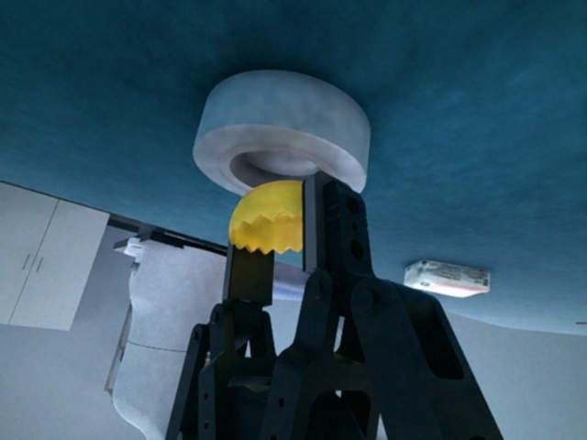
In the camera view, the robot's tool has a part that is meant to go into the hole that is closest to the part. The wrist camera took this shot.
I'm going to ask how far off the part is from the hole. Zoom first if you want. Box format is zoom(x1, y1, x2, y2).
zoom(140, 60, 390, 310)
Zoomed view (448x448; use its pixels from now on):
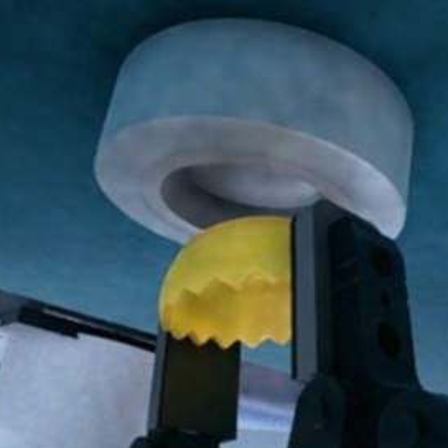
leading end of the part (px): (255, 241)
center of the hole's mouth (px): (248, 209)
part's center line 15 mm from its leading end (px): (261, 298)
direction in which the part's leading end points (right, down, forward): [-0.09, -0.92, 0.37]
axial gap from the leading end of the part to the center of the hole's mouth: 11.0 mm
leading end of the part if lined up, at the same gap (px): (241, 248)
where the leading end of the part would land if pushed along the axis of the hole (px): (262, 202)
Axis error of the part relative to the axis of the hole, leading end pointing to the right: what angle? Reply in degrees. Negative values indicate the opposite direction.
-14
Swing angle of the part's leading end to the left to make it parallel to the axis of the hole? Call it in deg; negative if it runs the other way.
-14
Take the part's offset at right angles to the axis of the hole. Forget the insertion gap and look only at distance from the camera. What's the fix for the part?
Move it away from the camera.
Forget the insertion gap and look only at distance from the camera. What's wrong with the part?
Too close to the camera.
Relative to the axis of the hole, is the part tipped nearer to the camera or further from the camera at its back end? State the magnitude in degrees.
5 deg nearer
